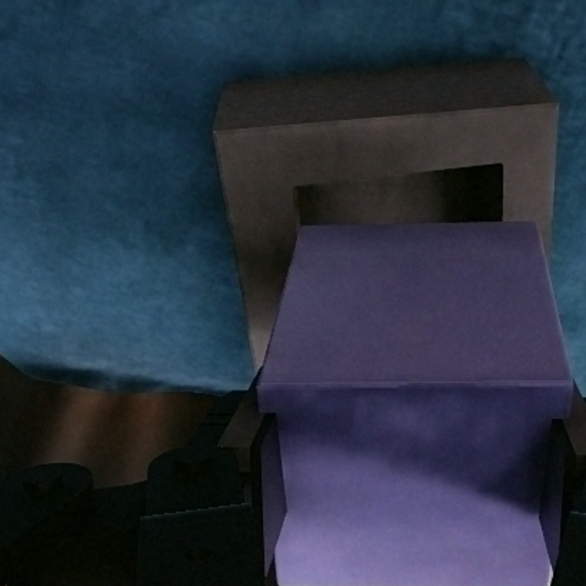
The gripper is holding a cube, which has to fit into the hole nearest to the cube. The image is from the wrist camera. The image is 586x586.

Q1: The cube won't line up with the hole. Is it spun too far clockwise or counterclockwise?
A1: It's spun 2° too far clockwise.
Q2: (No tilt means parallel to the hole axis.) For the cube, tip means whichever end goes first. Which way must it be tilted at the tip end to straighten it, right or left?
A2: left
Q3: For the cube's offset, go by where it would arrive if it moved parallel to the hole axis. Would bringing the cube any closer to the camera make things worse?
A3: Yes
